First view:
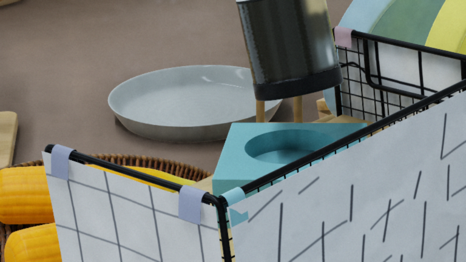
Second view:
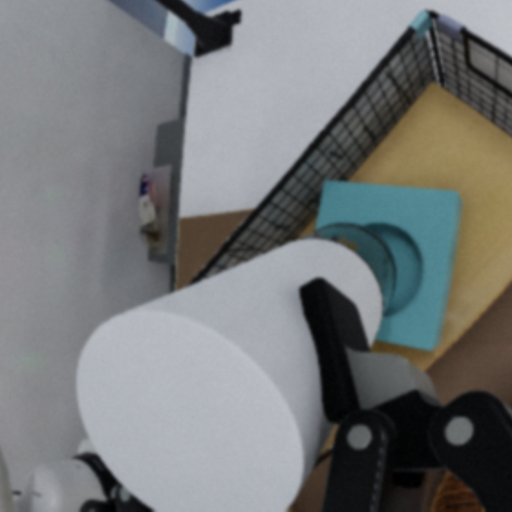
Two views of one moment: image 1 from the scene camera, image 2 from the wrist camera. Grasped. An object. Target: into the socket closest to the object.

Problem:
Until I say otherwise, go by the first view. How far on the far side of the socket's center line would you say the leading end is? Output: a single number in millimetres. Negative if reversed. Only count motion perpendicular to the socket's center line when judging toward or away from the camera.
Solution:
4.8

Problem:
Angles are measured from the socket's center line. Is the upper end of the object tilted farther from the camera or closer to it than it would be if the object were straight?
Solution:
farther

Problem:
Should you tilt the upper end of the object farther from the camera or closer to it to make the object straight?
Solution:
closer

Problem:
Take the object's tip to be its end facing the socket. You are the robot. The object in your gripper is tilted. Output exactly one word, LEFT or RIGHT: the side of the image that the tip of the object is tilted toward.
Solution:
RIGHT
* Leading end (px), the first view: [299, 91]
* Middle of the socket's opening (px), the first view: [290, 146]
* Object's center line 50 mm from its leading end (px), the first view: [284, 19]
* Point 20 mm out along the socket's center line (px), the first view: [289, 119]
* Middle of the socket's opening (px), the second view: [375, 270]
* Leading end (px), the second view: [344, 274]
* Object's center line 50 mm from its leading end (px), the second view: [324, 295]
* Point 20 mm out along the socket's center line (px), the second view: [366, 268]
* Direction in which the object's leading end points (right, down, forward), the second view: [0.36, 0.05, 0.93]
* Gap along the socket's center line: 38.2 mm
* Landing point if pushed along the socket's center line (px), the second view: [364, 276]
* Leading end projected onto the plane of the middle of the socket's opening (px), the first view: [301, 143]
